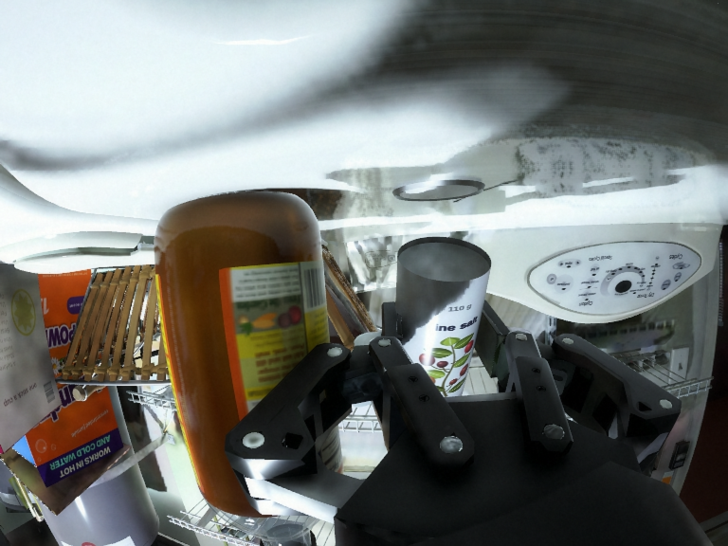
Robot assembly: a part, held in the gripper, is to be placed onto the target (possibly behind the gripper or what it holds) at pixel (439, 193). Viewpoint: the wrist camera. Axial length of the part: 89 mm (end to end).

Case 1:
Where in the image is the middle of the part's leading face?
(444, 256)

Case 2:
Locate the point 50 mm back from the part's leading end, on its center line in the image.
(433, 344)

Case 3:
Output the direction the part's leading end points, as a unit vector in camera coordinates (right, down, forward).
[-0.02, -0.86, -0.51]

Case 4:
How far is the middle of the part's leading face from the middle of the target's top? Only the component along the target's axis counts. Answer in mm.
27 mm

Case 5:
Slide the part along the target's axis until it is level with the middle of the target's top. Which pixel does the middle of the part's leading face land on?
(439, 193)

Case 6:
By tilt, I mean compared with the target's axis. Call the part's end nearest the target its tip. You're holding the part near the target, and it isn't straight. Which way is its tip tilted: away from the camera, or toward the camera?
toward

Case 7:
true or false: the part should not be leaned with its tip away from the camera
false

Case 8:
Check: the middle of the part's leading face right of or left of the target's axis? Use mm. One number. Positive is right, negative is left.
0

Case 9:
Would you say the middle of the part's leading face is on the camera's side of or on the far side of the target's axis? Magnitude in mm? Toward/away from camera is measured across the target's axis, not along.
Hard to tell from this view: probably between 6 mm to the camera's side and 5 mm to the far side. I'd look again from closer, or from another side.

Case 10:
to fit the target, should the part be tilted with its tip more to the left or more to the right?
left
